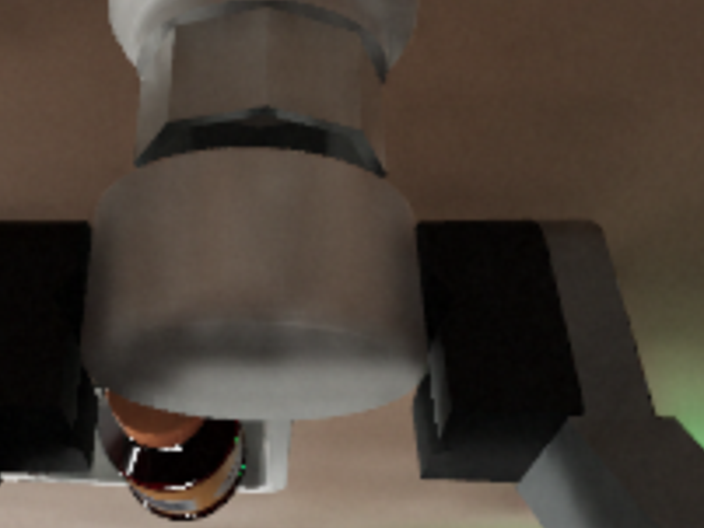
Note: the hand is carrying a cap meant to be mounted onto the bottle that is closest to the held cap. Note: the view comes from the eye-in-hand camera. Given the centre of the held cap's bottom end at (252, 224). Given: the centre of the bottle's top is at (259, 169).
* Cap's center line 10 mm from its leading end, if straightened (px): (250, 330)
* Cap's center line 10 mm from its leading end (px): (251, 328)
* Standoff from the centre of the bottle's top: 5.6 mm

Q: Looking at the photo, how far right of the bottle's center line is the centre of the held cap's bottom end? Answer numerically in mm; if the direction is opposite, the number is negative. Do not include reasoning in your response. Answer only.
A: -0.5

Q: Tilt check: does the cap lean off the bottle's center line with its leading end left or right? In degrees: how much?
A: Left, 1 degree
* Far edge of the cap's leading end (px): (252, 284)

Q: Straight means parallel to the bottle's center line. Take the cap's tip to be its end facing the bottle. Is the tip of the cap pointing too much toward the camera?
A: No
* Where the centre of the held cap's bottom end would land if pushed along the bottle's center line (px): (253, 170)

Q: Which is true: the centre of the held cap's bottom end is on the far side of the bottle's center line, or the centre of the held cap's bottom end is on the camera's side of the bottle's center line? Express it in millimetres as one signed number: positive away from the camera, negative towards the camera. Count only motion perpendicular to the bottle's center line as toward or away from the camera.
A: 0.3
